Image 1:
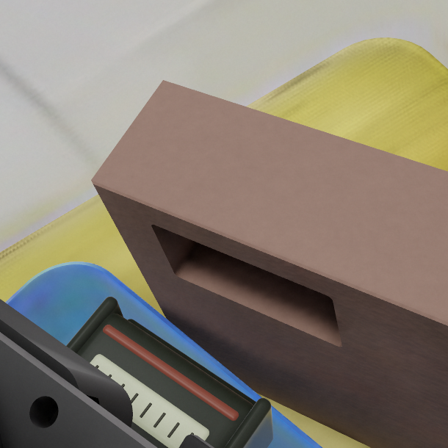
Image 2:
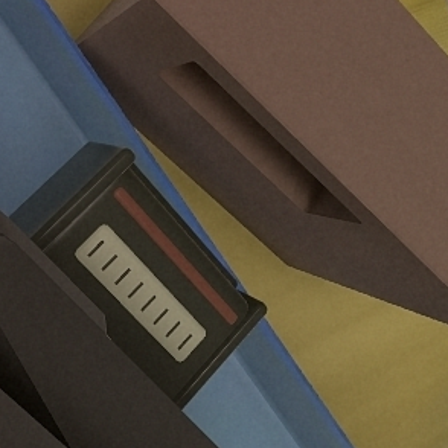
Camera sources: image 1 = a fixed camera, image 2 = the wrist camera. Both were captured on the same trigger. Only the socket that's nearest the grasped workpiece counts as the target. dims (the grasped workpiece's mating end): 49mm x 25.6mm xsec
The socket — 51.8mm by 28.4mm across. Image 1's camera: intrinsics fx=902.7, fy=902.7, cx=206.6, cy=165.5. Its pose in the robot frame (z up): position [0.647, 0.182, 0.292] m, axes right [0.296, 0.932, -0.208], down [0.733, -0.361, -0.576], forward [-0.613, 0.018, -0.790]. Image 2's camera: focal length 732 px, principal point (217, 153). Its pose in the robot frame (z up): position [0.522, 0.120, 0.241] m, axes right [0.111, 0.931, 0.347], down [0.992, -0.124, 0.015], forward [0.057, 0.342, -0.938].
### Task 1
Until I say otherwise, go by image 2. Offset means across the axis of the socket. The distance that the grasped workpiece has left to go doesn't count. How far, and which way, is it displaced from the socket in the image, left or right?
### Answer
2.3 mm left
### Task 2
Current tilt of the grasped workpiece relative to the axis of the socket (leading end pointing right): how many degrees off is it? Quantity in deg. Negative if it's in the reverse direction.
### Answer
5
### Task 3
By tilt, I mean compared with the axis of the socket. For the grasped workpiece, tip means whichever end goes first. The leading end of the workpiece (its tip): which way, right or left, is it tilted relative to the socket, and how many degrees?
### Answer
Right, 5°
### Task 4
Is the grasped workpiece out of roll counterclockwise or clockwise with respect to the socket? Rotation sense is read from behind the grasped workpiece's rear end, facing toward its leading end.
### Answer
clockwise
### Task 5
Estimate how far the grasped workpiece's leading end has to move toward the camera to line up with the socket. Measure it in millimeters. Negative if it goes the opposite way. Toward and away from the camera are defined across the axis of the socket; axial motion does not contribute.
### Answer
0.5
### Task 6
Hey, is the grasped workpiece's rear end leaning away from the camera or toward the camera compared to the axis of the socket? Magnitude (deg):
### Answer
toward, 4°
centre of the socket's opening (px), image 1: (246, 285)
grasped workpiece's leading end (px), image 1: (195, 361)
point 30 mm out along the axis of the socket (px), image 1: (187, 386)
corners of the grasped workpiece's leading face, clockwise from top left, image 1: (112, 290), (274, 397), (277, 432), (128, 331)
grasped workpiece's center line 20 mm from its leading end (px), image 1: (145, 427)
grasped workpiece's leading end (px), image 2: (182, 219)
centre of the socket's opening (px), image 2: (256, 145)
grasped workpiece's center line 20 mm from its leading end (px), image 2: (118, 286)
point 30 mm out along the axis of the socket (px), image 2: (172, 249)
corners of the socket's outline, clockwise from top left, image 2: (155, 72), (194, 60), (364, 224), (304, 212)
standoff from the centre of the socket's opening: 23.4 mm
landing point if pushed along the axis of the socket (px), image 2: (247, 139)
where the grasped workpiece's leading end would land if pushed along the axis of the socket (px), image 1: (240, 285)
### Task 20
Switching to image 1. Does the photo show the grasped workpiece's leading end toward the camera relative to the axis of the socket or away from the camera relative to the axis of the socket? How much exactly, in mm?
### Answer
away, 1.9 mm
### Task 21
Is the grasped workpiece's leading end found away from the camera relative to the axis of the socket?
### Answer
yes
